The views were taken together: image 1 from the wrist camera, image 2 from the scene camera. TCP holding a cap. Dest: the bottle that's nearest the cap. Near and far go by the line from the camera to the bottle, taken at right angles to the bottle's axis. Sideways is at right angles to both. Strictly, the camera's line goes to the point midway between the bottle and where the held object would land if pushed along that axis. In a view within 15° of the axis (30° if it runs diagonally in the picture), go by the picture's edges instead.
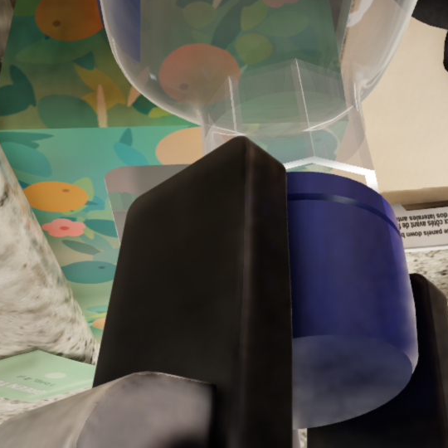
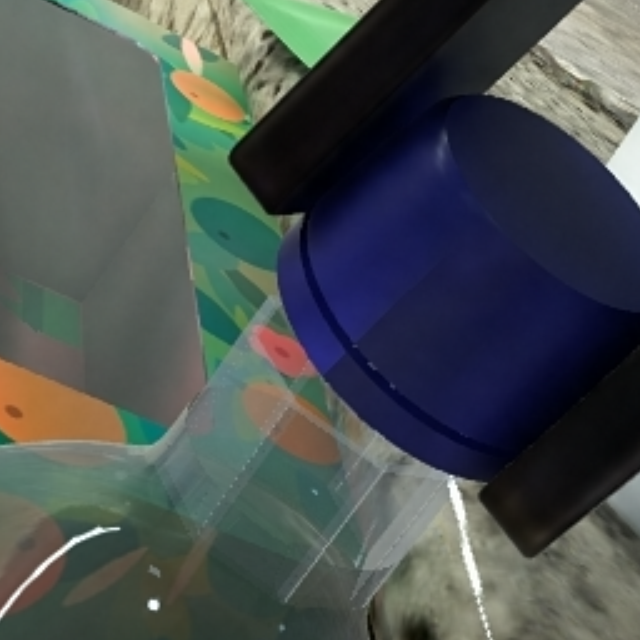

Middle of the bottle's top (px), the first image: [296, 206]
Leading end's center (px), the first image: [286, 243]
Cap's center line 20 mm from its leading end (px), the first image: [306, 376]
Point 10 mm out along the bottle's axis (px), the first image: [306, 270]
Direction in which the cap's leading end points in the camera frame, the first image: [-0.12, -0.73, 0.68]
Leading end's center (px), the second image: [410, 346]
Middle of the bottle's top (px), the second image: [363, 385]
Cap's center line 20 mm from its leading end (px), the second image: [548, 209]
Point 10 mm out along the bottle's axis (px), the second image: [421, 305]
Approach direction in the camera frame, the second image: [-0.51, 0.78, 0.36]
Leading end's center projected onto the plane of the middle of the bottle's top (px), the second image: [380, 388]
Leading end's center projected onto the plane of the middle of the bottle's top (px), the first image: [281, 210]

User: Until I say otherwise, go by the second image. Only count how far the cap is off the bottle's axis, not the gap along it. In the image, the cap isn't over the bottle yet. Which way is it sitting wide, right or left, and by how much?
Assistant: Right, 1 mm

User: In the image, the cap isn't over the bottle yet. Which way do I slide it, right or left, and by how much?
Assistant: Left, 1 mm

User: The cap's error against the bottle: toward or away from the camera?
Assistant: Away

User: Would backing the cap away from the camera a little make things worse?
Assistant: Yes

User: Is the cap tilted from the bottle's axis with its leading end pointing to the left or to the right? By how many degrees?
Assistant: Left, 7.3 deg

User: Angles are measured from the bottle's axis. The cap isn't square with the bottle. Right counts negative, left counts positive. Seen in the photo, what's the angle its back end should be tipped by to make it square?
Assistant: 7.3°

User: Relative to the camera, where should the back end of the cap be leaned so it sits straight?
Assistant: Away from the camera

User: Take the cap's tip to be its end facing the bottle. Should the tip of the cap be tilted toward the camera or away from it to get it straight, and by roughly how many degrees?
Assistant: Toward the camera, 9.1°

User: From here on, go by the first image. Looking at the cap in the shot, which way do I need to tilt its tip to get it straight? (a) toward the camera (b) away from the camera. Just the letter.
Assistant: a

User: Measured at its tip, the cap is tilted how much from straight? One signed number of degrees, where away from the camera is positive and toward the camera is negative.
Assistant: +11.6°
